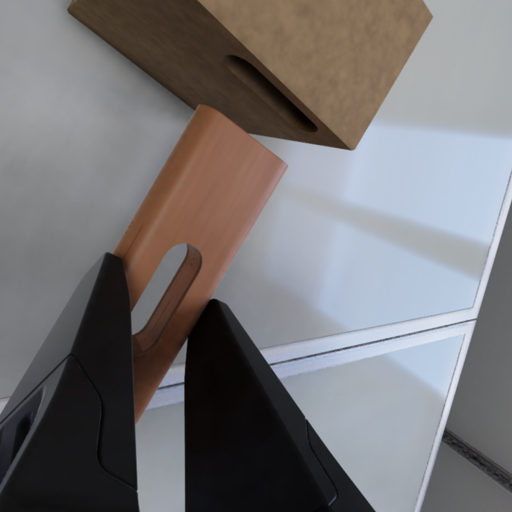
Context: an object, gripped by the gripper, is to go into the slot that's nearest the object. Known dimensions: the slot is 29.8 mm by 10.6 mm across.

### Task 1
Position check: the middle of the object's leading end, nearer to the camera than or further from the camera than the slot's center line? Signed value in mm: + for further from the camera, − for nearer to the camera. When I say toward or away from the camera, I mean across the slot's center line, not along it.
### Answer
6
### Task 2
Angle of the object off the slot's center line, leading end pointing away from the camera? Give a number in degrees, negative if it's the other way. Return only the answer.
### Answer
-1
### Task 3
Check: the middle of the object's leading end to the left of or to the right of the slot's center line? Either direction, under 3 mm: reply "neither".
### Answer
neither
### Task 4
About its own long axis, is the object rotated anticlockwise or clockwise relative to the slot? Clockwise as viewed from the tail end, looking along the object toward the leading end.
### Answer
Anticlockwise
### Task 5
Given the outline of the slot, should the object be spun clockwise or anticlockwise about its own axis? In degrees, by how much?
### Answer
Clockwise, 2°
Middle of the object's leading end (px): (245, 137)
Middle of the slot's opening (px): (272, 96)
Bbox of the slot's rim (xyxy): [222, 55, 317, 132]
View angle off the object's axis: 78°
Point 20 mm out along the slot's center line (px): (228, 170)
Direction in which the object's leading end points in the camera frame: [0.51, -0.86, -0.01]
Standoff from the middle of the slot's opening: 10 mm
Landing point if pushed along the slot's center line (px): (265, 103)
